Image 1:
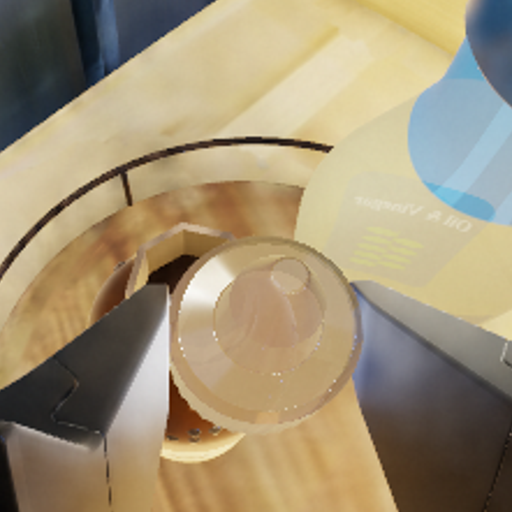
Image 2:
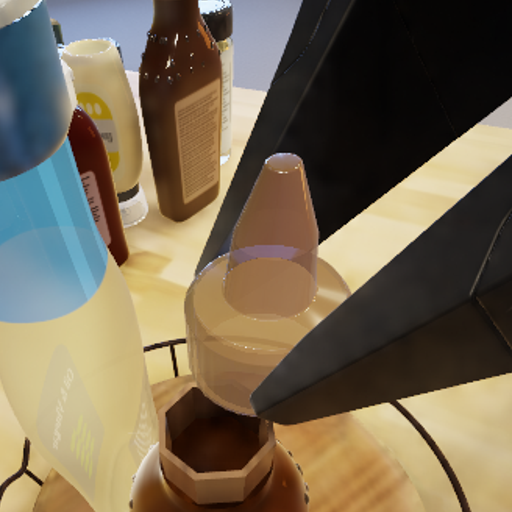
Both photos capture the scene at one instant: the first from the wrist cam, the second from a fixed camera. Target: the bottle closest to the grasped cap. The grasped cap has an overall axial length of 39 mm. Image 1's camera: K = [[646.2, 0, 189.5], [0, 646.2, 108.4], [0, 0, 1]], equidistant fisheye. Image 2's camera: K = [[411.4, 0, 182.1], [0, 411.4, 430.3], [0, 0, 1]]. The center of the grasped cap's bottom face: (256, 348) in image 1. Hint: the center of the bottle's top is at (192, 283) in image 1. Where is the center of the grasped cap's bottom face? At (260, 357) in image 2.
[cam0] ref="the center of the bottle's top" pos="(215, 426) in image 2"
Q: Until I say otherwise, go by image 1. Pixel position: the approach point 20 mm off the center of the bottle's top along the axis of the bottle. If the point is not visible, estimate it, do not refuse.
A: (194, 242)

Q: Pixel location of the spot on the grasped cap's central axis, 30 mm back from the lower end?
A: (279, 297)

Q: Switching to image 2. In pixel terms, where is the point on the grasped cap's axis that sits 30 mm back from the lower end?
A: (276, 224)

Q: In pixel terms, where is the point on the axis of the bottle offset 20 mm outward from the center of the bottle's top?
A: (213, 362)

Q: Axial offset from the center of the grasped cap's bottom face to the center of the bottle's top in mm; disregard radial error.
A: 3.9 mm

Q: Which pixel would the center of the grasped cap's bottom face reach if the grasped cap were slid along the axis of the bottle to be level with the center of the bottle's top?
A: (258, 369)

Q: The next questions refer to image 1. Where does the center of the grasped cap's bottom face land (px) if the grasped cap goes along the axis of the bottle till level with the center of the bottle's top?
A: (253, 353)

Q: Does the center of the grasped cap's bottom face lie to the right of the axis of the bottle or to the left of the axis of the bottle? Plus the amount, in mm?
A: right, 13.2 mm

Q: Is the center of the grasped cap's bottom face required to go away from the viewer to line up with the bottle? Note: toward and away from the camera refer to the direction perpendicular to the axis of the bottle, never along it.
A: yes
